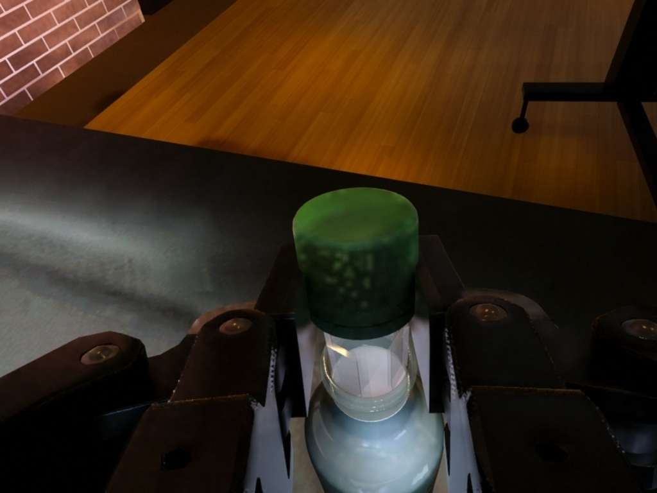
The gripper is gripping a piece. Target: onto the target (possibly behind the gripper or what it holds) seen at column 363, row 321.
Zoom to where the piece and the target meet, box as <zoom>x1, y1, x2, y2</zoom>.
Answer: <zoom>250, 170, 510, 430</zoom>
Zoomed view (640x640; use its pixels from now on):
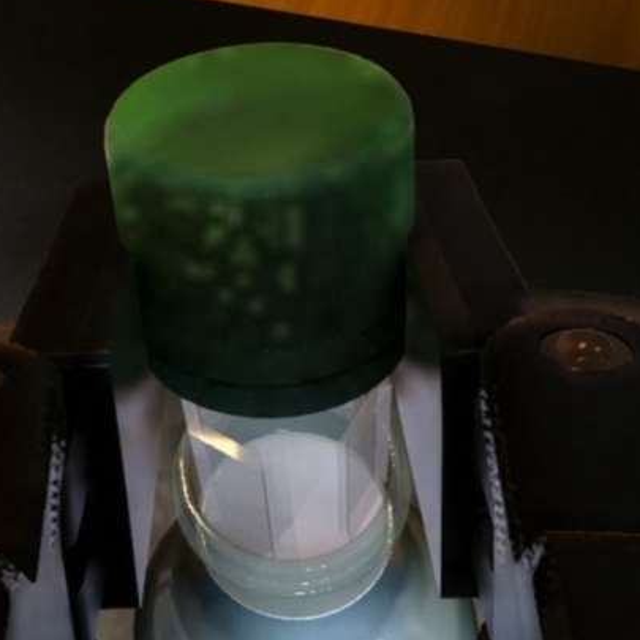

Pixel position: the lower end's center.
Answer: x=273, y=324

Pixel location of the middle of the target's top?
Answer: x=279, y=373

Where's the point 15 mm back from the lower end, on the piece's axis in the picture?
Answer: x=262, y=185

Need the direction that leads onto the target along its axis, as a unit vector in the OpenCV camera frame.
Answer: [0.10, 0.65, 0.75]

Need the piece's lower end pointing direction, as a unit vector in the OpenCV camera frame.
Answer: [0.10, 0.84, 0.53]

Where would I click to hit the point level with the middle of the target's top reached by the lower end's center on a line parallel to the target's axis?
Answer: x=276, y=357

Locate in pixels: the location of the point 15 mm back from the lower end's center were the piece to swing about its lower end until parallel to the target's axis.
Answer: x=264, y=220

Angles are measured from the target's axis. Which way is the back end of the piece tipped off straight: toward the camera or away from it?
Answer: The back end is tipped away from the camera.

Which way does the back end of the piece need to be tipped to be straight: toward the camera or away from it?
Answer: The back end needs to be tipped toward the camera.

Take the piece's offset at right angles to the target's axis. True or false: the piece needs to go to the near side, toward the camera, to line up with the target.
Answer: True
